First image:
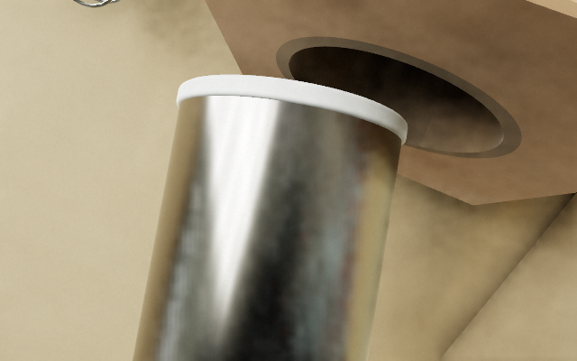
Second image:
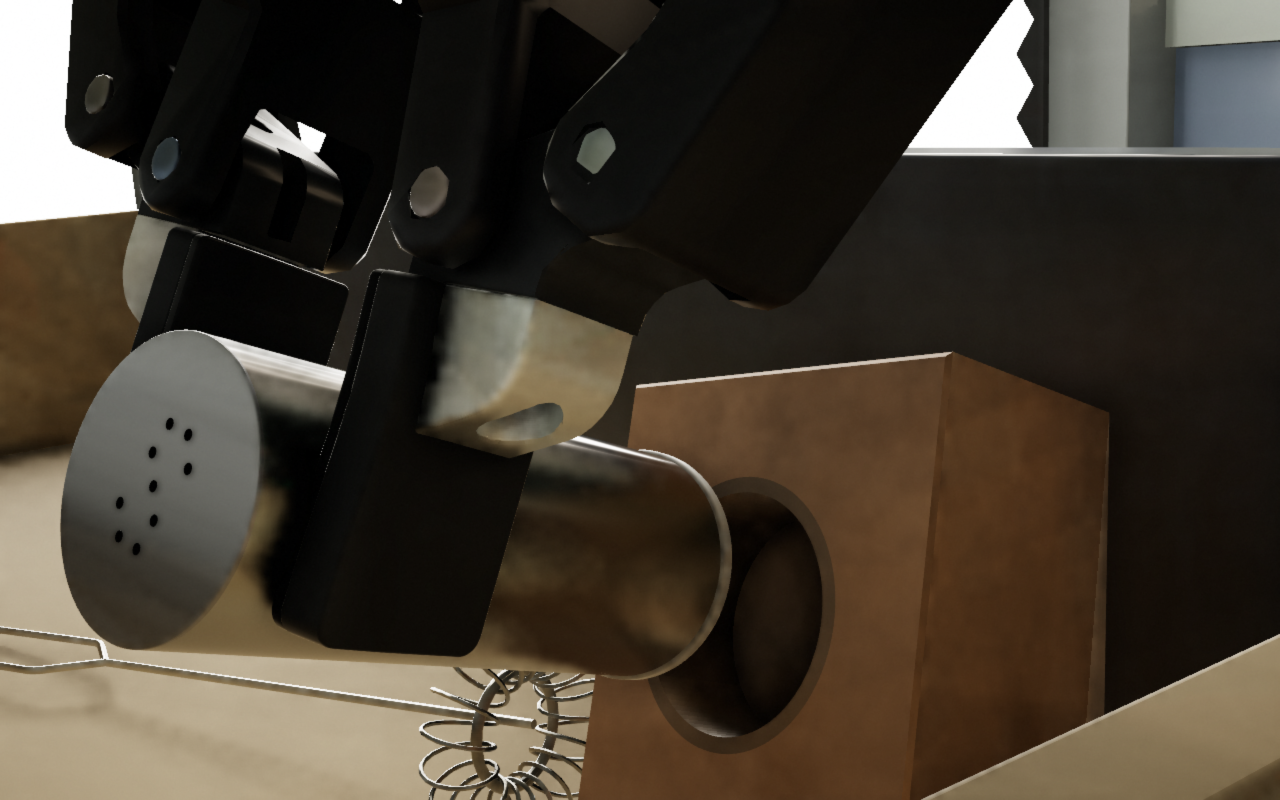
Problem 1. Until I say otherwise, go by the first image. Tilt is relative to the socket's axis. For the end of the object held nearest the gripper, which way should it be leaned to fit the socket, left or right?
left

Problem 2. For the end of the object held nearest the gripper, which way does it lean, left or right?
right

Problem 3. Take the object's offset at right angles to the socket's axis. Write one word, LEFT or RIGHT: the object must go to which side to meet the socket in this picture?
RIGHT

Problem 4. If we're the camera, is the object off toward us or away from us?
toward us

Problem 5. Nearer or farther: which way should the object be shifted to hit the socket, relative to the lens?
Farther

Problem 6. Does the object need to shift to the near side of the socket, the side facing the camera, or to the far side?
far
